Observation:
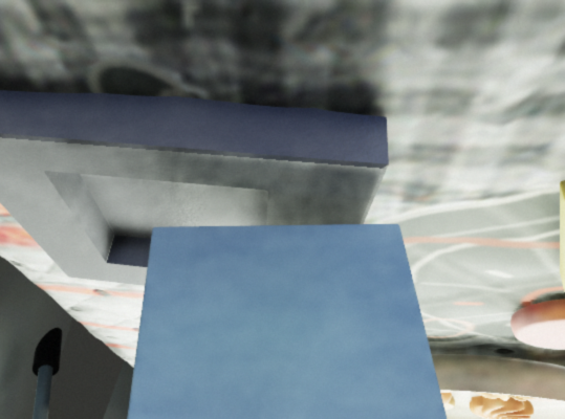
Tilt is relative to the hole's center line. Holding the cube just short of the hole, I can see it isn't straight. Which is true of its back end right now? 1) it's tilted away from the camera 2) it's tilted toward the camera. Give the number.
2
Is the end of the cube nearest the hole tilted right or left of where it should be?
left
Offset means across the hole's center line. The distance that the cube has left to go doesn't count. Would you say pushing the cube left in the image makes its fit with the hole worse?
No
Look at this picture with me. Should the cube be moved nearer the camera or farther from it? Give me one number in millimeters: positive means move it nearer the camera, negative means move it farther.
-5.8 mm
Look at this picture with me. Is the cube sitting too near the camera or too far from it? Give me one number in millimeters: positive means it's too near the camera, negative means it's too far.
+5.8 mm
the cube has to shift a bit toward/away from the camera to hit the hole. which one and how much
away, 5.8 mm
